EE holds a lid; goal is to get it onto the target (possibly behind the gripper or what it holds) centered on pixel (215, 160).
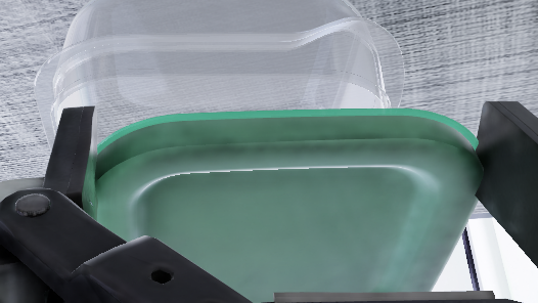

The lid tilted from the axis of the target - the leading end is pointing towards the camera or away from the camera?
away
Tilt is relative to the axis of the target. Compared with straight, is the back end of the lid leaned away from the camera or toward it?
Toward the camera
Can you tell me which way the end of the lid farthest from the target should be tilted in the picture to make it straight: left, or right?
Left
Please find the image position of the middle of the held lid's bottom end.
(270, 231)
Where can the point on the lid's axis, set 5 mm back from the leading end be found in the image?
(272, 249)
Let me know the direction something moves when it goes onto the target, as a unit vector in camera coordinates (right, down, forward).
[0.02, -0.84, 0.54]
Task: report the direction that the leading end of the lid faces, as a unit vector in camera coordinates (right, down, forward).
[-0.01, -0.71, 0.70]
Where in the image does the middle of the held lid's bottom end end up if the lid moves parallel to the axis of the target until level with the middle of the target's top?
(264, 157)
